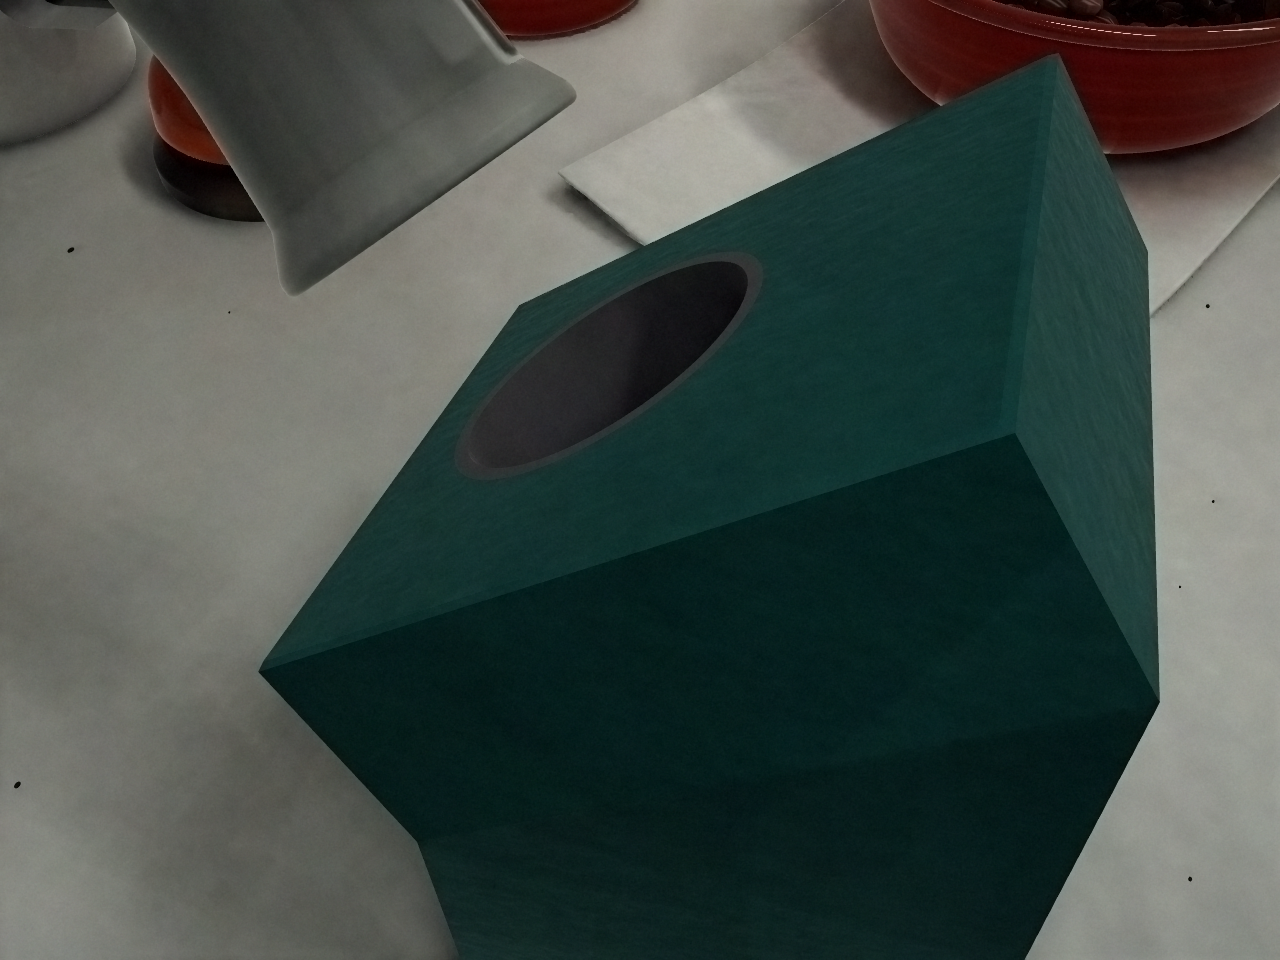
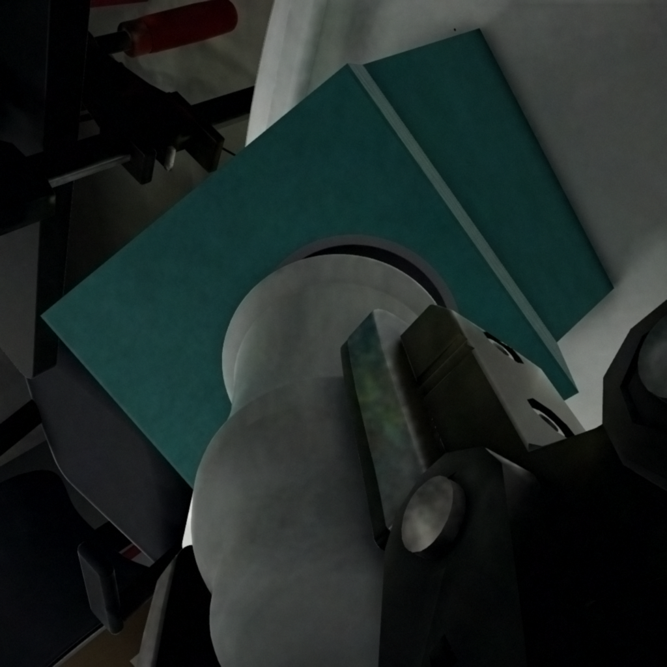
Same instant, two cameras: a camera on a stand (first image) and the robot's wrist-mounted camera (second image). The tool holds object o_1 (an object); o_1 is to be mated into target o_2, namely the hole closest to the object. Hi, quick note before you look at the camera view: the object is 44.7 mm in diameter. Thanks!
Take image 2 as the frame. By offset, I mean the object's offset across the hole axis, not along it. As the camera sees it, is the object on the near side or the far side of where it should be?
the near side
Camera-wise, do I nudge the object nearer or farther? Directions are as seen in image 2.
farther
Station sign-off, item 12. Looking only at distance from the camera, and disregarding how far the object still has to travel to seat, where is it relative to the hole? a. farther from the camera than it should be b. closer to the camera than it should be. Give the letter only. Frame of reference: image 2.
b
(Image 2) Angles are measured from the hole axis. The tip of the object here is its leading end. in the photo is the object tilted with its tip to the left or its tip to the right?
left
